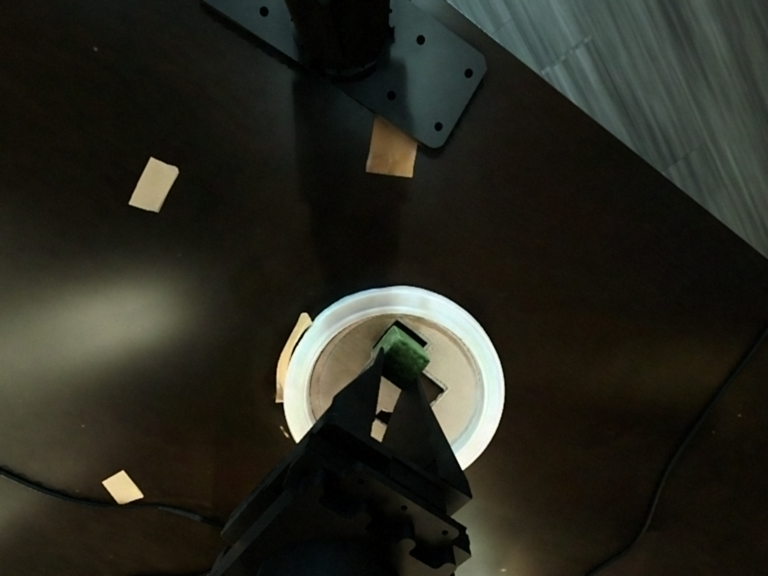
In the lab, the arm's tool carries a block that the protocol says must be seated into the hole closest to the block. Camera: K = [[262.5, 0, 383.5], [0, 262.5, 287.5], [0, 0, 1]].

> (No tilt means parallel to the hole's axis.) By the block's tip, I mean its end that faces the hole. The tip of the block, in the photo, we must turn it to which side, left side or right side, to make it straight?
right
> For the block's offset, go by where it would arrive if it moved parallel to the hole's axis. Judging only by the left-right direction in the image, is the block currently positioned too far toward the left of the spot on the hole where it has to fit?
Yes
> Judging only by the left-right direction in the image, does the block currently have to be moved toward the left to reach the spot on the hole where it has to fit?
No
